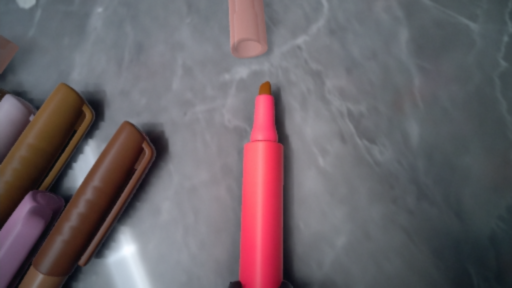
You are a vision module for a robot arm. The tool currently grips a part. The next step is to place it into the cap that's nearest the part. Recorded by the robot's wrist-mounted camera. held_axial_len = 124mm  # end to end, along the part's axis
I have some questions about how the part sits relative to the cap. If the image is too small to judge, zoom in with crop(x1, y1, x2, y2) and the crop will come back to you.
crop(210, 10, 360, 160)
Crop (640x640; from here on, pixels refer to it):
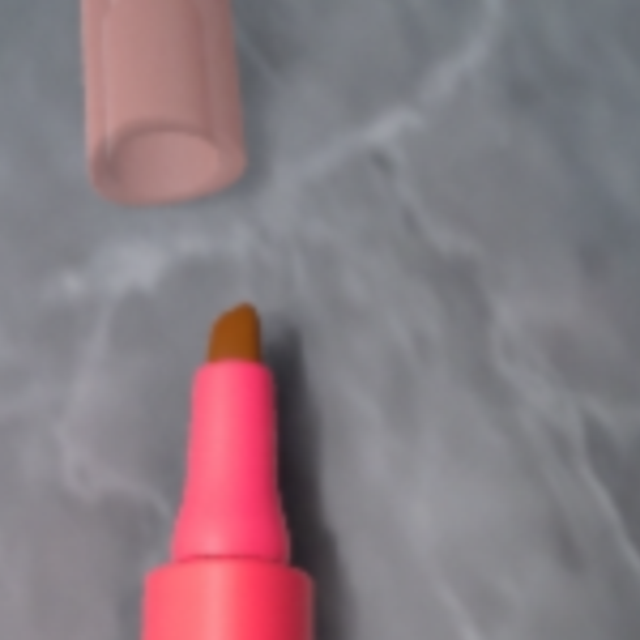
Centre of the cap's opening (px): (163, 166)
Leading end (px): (240, 302)
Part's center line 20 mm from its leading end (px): (236, 506)
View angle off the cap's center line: 58°
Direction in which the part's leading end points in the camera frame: [0.03, -0.98, 0.19]
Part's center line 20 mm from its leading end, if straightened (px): (257, 505)
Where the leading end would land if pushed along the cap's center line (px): (228, 161)

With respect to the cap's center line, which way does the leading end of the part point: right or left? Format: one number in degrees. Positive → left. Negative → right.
-6

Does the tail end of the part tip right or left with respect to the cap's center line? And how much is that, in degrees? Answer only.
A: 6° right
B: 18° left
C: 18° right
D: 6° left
D
